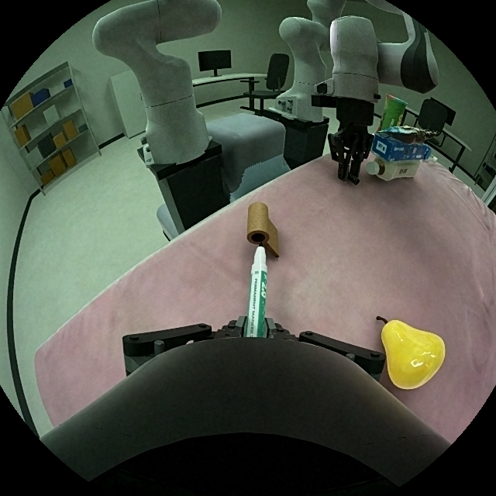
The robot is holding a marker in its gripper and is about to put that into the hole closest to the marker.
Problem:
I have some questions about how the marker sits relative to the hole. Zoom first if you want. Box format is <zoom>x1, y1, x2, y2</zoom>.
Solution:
<zoom>220, 200, 320, 300</zoom>
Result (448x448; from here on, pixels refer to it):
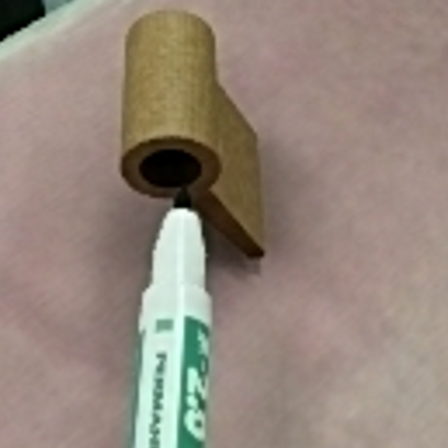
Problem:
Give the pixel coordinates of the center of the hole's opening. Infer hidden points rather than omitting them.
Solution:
(170, 169)
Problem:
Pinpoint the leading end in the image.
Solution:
(183, 188)
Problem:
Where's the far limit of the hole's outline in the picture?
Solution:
(170, 188)
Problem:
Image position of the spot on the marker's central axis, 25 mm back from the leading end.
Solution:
(178, 275)
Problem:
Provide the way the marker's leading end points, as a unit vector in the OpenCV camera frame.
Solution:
[0.09, -0.81, 0.58]
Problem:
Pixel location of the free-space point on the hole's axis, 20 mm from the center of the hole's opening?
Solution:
(170, 233)
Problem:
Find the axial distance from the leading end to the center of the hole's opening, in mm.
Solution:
10
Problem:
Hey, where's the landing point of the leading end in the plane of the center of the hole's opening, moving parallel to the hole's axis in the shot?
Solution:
(183, 155)
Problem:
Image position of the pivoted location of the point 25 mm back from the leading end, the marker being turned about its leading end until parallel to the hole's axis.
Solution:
(184, 275)
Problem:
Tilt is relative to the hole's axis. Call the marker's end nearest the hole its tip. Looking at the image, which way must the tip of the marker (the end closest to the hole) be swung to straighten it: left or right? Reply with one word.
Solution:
left
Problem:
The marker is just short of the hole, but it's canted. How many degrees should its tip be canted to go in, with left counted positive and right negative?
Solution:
+3°
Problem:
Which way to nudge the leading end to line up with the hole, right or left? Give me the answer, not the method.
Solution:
left
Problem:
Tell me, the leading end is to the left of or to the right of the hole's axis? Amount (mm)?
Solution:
3 mm right
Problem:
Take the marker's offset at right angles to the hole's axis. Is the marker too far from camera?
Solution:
No
